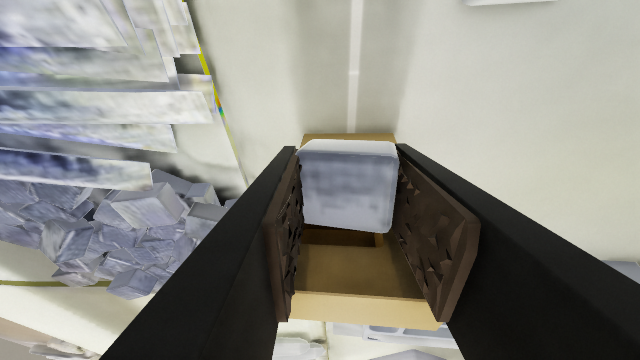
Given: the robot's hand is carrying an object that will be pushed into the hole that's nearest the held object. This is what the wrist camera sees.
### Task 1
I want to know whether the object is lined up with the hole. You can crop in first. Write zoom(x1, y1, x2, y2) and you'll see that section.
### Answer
zoom(280, 130, 460, 310)
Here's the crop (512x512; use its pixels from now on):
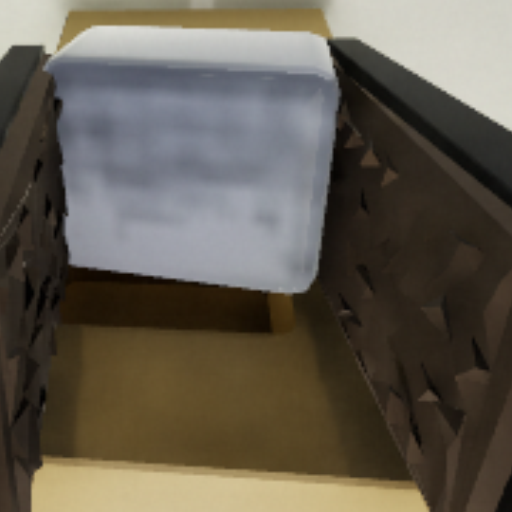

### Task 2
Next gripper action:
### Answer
Tilt the object's back end 15° closer to the camera, pivoting on its leading end. Roll it 9° counterclockwise, as seen from its back end. Shift the object 3 mm left. Then guide it straight in.

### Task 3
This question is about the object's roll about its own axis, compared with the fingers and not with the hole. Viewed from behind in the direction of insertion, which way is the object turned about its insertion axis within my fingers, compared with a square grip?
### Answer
Clockwise

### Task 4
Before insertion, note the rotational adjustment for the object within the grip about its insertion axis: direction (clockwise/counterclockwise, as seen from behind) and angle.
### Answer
Counterclockwise, 13°

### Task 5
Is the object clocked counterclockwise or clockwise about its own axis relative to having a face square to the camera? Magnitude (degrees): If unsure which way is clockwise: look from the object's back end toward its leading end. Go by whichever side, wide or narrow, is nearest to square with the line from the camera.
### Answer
7° clockwise
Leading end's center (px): (186,245)
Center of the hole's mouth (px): (161,267)
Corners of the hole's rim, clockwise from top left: (52,212), (278,219), (297,335), (26,322)
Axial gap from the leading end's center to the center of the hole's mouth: 5 mm
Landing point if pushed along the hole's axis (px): (185,268)
